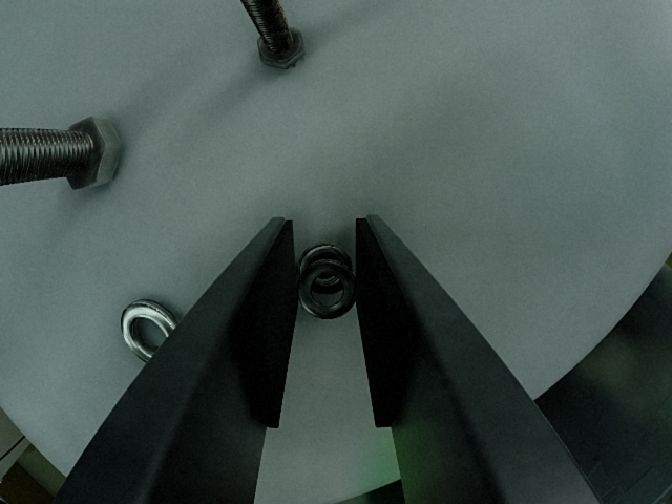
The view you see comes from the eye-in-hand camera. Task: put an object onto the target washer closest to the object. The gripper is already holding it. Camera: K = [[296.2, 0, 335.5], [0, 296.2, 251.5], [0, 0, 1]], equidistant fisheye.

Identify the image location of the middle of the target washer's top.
(325, 270)
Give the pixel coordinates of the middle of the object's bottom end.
(327, 289)
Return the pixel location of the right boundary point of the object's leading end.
(357, 291)
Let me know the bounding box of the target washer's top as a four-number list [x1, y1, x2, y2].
[298, 244, 352, 295]
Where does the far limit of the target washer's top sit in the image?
(324, 295)
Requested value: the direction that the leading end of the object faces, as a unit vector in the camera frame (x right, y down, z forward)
[-0.02, -0.09, 1.00]
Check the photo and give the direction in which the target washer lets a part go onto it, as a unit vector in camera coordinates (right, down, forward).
[-0.01, -0.26, 0.96]
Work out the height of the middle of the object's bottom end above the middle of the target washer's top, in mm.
12.2 mm
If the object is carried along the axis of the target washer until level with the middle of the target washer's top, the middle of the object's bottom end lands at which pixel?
(328, 276)
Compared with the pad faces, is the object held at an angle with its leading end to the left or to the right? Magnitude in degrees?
Unclear from this view: somewhere between 33.0 deg left and 7.0 deg right. A closer look or another angle would help.
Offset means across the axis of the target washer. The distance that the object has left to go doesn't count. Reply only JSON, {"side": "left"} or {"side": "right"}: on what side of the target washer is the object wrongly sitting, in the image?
{"side": "right"}
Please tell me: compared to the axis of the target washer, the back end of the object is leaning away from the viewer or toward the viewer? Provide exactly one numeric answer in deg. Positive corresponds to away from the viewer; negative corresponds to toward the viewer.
-10.3
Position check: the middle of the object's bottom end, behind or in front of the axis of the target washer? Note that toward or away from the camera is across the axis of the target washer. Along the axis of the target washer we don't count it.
behind
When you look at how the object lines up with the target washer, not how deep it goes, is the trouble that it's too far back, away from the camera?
Yes
